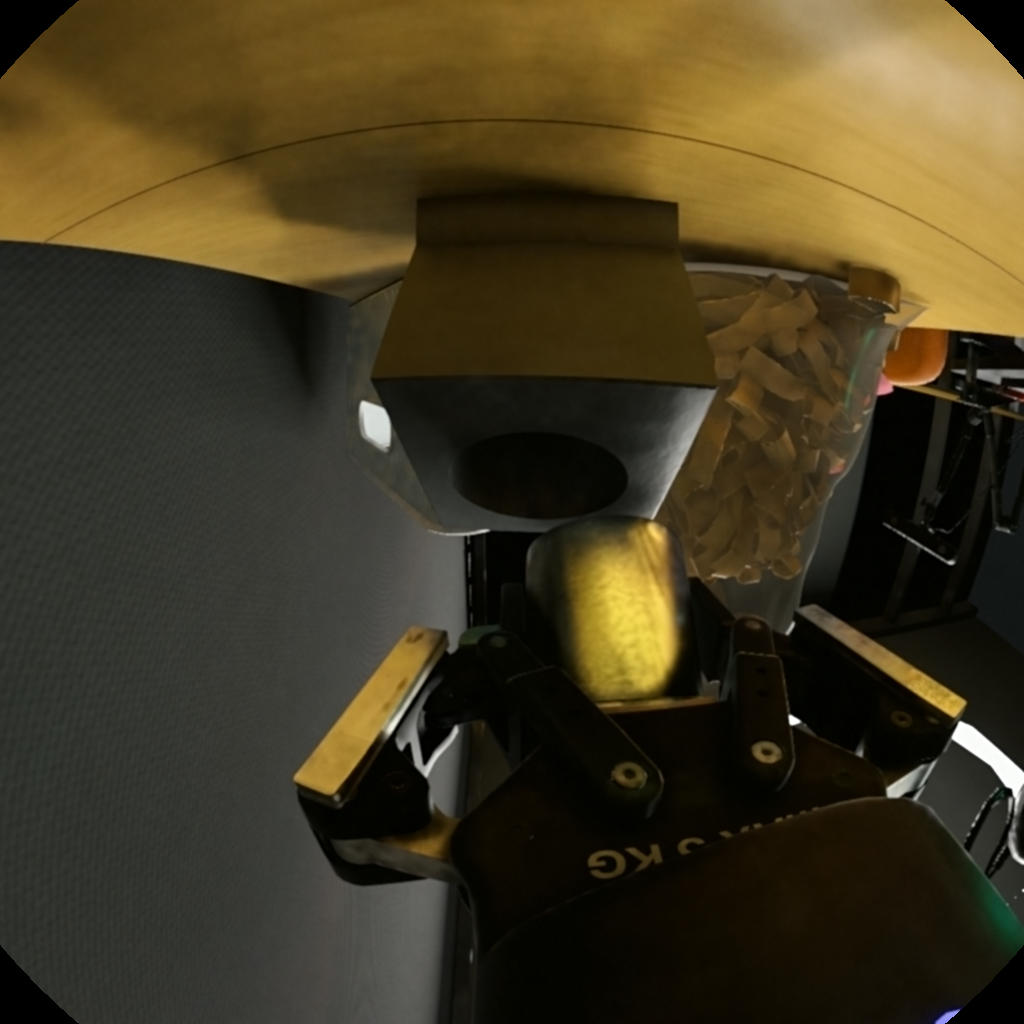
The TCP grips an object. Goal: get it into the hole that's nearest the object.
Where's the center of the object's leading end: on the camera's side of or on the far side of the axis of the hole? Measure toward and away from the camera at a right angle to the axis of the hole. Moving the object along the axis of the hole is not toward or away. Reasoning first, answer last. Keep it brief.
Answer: Leading end at (604, 548), hole at (538, 483)
Gap along the axis ≈ 13.9 mm
Pushed straight in, it lands at (603, 514)
Its miss has a component of 30.2 px away from the camera
Scale that way ≈ 1.23 px/mm
Offset = 30.2 / 1.23 = 24.6 mm
=> far side

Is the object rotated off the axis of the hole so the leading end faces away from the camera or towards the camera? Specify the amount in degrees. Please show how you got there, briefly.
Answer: If it were straight, the object would be seen about 70° from end-on
It's seen about 66° from end-on
Its tail end leans 70 - 66 = 4° towards the camera, so its leading end points away from the camera
=> 4° away

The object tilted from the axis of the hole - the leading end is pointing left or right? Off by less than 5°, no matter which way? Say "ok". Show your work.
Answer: Leading end at (604, 548)
50 mm back along its center line: (612, 686)
If it were straight, that would be at (602, 687)
The difference has a component of 8.4 px right
At about 2.97 px/mm, that's 8.4 / 2.97 = 2.8 mm
Its tail end leans asin(2.8 / 50) = 3° that way, so its leading end points left
=> ok

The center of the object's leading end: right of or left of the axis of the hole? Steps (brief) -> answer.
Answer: Leading end at (604, 548), hole at (538, 483)
Gap along the axis ≈ 13.9 mm
Pushed straight in, it lands at (603, 514)
Its miss has a component of 65.3 px right
Scale that way ≈ 2.82 px/mm
Offset = 65.3 / 2.82 = 23.2 mm
=> right

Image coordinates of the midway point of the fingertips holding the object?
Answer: (601, 600)

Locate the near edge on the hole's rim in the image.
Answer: (531, 432)

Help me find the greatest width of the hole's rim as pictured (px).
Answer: 179

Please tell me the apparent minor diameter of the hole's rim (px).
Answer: 87

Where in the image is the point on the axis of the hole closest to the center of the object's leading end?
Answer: (536, 521)
